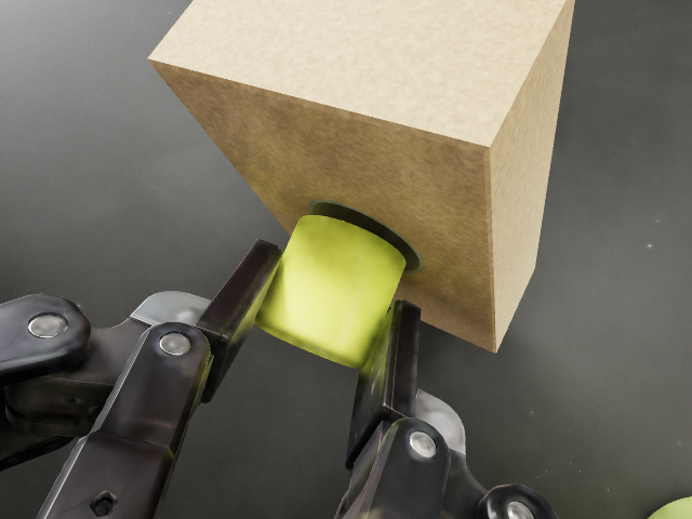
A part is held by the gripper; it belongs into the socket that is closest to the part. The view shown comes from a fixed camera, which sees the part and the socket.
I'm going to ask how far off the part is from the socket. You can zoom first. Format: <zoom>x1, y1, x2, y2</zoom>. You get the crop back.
<zoom>260, 160, 510, 410</zoom>
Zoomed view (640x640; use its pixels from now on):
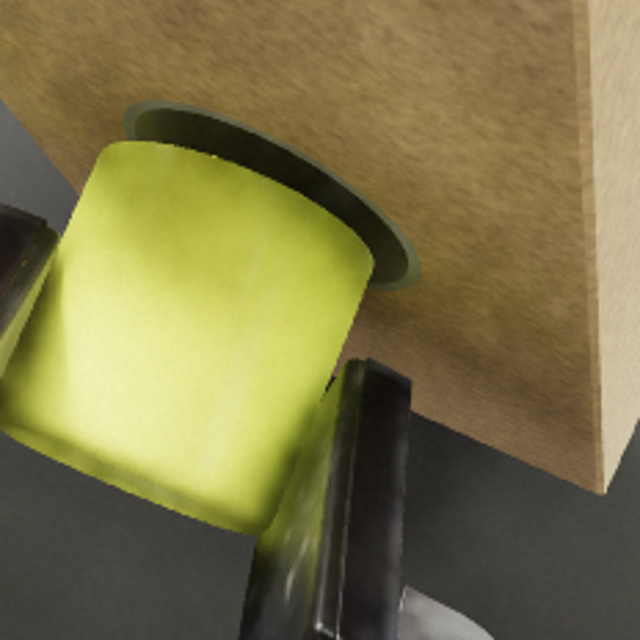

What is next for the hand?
Tilt the part's rear end 7° to the left, pivoting on its leading end. Shift the part 2.3 mm to the right and 2.4 mm toward the viewer. Then push it straight in.

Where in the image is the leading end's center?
(235,214)

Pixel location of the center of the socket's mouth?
(268,201)

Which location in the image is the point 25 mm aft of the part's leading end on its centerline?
(141,437)

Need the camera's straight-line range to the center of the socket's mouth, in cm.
12.9 cm

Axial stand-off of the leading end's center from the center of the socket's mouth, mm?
2.3 mm

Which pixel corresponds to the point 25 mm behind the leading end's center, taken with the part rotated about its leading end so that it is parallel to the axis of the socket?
(115,424)

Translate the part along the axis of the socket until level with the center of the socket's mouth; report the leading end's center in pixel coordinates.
(245,196)
